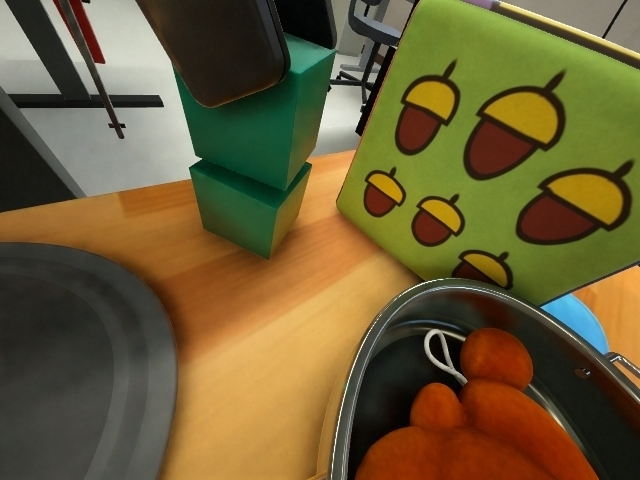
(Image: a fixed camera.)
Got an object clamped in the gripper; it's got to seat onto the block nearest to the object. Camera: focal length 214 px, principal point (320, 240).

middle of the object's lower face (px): (262, 151)
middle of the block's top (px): (258, 165)
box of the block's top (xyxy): [186, 131, 313, 210]
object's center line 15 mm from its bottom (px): (263, 103)
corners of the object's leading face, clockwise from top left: (194, 156), (245, 120), (315, 148), (284, 192)
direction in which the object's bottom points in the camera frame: [-0.22, 0.59, 0.77]
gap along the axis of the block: 2.7 mm
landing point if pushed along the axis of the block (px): (262, 158)
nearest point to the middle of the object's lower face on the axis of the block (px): (258, 158)
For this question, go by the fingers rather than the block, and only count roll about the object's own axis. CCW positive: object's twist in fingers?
+2°
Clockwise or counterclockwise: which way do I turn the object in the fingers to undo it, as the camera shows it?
clockwise
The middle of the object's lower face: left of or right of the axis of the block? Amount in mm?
right, 1.2 mm
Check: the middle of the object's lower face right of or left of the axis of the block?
right
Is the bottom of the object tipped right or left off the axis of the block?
right
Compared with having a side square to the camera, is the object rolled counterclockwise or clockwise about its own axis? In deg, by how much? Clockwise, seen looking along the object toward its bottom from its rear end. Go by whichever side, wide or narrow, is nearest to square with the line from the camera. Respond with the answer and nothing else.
clockwise, 26°
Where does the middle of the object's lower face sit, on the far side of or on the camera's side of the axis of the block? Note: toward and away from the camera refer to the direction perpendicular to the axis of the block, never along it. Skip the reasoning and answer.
far side
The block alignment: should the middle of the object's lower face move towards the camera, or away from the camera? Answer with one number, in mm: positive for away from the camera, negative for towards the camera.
-4.2
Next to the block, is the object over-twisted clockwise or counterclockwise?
counterclockwise
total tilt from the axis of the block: 3°
